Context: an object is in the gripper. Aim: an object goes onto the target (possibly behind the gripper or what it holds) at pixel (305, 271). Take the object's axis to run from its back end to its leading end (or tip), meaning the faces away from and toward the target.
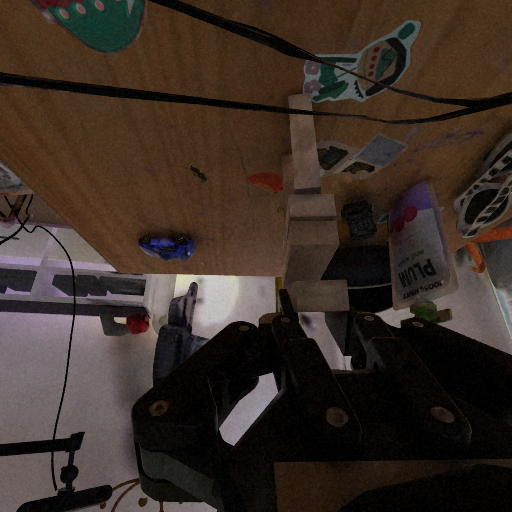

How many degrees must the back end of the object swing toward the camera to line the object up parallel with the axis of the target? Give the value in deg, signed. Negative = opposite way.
+14
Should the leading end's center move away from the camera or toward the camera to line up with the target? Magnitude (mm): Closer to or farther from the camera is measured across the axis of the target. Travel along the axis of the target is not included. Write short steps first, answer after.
Leading end at (306, 287), target at (305, 271)
Gap along the axis ≈ 12.2 mm
Pushed straight on, it lands at (304, 268)
Its miss has a component of 3.5 px toward the camera
Scale that way ≈ 0.59 px/mm
Offset = 3.5 / 0.59 = 5.9 mm
=> away, 5.9 mm
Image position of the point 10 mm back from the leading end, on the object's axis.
(307, 303)
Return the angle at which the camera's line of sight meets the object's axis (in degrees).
85°
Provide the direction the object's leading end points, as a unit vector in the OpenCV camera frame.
[-0.03, -0.98, 0.20]
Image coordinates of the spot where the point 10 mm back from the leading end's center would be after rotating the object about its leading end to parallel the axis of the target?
(307, 303)
